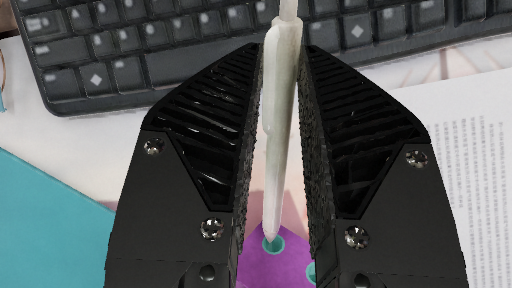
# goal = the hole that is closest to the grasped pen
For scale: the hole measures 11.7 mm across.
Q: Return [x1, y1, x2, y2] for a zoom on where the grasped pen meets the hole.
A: [220, 170, 320, 270]
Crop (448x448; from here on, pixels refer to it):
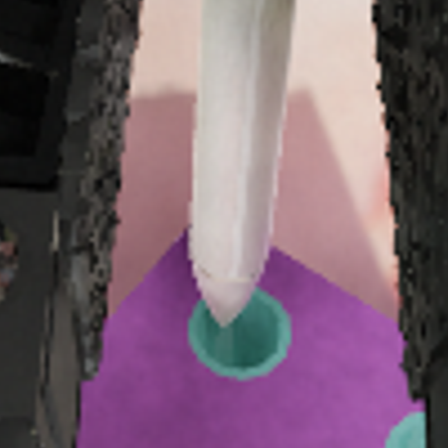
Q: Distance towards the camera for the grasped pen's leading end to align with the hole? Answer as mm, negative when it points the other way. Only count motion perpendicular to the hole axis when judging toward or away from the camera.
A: -0.6
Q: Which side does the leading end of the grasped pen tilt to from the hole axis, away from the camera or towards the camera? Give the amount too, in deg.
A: 1 degree towards
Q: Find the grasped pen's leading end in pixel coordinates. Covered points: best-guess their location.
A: [223, 321]
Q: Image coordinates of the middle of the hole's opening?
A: [239, 330]
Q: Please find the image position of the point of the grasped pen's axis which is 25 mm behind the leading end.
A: [231, 213]
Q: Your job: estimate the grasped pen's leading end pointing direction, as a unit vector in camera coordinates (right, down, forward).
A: [-0.01, 0.75, 0.66]
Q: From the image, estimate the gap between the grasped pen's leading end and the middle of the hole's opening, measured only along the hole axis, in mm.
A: 3.0
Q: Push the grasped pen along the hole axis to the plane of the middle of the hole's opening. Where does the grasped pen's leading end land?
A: [222, 332]
